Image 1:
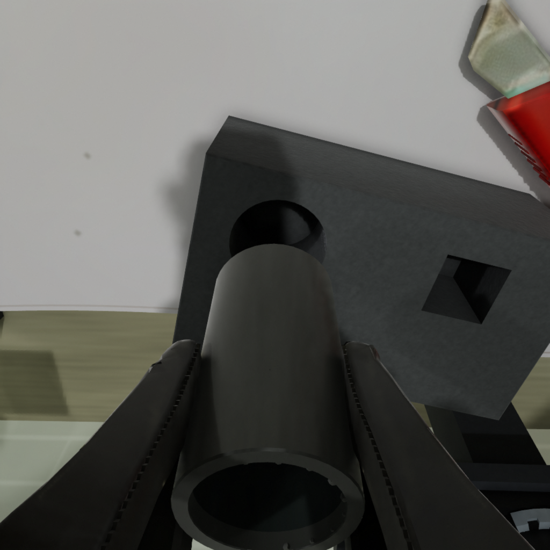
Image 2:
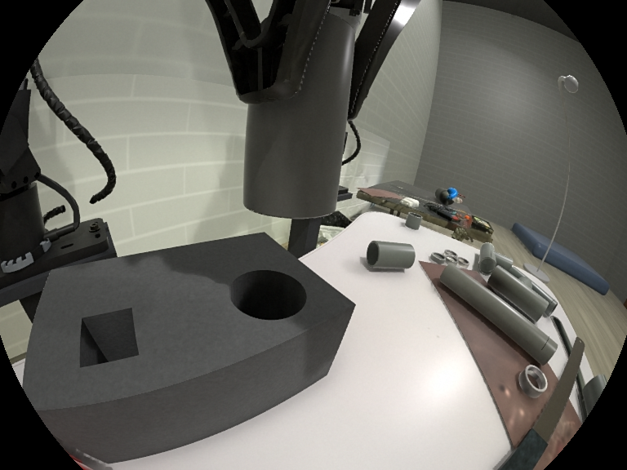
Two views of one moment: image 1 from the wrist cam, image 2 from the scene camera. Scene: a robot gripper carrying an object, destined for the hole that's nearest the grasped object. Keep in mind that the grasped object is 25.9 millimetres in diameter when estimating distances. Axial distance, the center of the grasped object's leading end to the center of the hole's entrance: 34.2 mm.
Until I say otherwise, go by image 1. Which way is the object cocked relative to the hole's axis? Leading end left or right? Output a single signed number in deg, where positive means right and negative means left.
-1
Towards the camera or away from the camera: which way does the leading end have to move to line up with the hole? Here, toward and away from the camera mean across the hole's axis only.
away
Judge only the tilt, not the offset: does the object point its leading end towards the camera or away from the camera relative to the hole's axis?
towards
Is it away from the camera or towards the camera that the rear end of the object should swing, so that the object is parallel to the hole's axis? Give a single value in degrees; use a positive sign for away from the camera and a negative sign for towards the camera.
-4
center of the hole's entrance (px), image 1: [277, 246]
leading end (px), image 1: [273, 293]
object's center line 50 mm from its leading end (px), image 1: [267, 510]
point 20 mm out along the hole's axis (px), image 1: [275, 280]
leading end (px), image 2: [289, 204]
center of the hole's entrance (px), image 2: [268, 291]
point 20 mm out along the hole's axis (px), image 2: [272, 242]
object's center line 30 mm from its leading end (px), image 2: [299, 96]
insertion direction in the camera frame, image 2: [-0.17, 0.90, 0.40]
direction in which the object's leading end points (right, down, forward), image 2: [-0.10, 0.92, 0.38]
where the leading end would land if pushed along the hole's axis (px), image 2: [277, 298]
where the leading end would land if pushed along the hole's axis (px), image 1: [277, 231]
